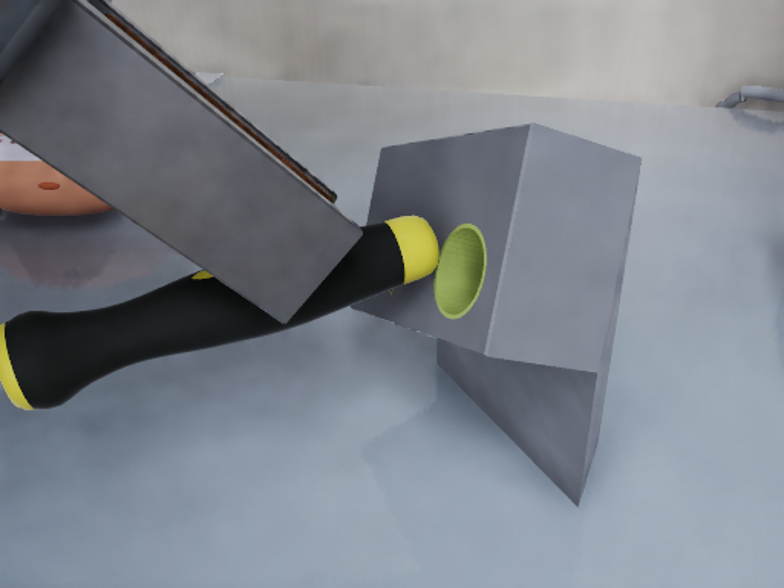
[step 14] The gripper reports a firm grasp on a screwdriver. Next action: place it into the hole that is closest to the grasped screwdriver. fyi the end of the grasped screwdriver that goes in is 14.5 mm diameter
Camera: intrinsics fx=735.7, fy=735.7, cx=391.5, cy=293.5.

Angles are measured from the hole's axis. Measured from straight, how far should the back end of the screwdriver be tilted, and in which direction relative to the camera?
6°, toward the camera
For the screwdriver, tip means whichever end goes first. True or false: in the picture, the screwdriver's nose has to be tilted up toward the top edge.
False
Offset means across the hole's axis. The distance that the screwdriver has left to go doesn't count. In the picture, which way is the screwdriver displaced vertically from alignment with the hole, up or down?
Up
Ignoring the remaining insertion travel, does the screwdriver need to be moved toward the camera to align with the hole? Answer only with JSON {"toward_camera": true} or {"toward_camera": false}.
{"toward_camera": true}
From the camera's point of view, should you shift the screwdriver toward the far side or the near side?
The near side
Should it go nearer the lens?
Yes
